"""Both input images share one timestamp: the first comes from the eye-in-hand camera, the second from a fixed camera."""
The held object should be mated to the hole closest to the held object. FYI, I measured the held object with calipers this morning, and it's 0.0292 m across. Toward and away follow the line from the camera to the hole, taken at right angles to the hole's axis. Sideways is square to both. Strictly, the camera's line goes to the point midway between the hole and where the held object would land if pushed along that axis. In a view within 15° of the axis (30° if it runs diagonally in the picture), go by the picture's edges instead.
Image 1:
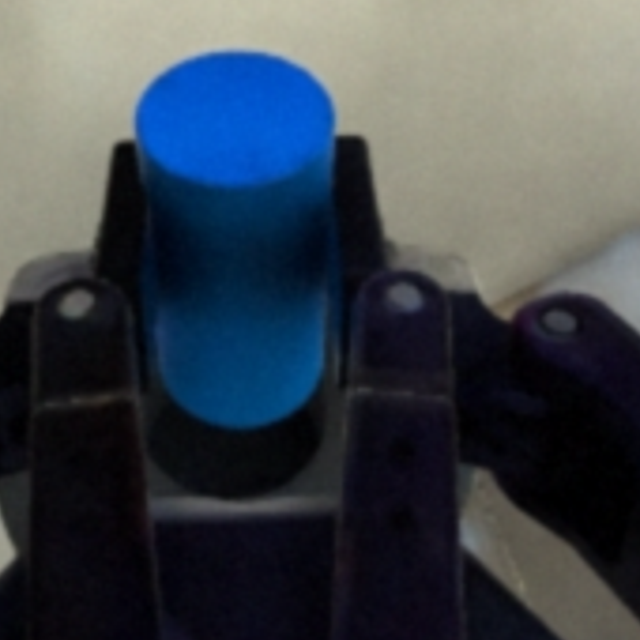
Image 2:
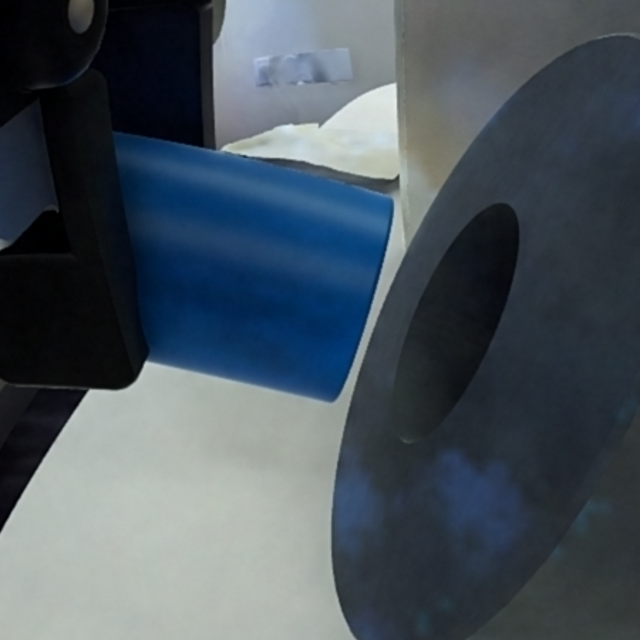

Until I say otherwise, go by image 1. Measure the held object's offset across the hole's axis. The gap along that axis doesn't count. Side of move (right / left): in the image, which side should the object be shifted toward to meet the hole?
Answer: Left
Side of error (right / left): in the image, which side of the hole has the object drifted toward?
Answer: Right
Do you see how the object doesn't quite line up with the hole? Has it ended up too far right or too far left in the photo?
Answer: It's ended up too far right.
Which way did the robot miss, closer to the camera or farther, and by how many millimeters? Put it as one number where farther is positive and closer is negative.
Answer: +3.8 mm
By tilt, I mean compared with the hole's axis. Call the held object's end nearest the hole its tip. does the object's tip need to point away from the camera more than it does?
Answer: yes
